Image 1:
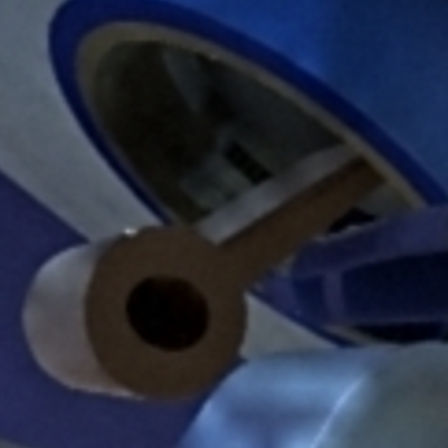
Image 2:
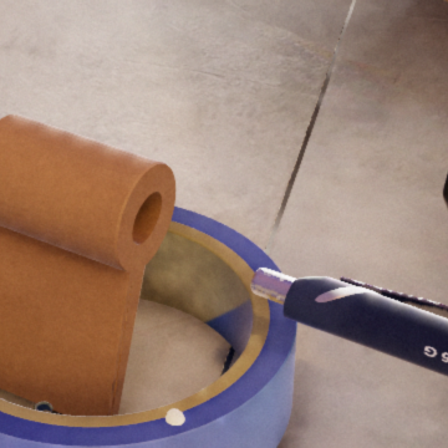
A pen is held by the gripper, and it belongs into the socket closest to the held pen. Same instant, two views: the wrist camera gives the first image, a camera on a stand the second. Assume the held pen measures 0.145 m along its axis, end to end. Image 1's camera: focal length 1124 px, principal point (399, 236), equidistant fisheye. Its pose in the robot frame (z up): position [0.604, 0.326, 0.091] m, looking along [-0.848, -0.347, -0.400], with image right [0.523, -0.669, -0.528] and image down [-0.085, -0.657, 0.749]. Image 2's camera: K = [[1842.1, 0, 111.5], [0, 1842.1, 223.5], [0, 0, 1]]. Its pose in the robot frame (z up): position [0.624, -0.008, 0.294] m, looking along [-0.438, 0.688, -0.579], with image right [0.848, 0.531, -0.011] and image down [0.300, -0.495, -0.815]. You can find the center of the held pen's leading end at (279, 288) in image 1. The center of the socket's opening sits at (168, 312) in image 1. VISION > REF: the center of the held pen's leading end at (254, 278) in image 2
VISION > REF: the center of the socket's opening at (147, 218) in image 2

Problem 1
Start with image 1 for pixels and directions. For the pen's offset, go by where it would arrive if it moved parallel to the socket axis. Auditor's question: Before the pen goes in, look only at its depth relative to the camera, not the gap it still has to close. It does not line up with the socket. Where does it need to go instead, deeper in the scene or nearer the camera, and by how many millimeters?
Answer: Nearer the camera, 4.7 mm
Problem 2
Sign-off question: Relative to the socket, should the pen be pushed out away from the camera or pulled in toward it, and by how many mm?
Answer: In toward the camera, 4.7 mm
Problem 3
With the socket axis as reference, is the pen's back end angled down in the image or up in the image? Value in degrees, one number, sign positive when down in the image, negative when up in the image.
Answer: -1
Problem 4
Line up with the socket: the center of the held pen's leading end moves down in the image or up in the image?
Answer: Down
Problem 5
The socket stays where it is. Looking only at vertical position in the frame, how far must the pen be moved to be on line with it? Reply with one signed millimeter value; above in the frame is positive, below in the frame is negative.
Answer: -1.9 mm
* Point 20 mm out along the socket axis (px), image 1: (219, 309)
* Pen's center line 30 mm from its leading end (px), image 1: (405, 272)
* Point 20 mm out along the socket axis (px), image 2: (224, 244)
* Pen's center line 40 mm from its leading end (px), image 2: (421, 339)
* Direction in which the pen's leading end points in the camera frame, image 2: [-0.85, -0.31, 0.43]
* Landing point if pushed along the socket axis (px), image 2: (142, 239)
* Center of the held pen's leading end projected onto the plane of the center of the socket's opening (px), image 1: (196, 297)
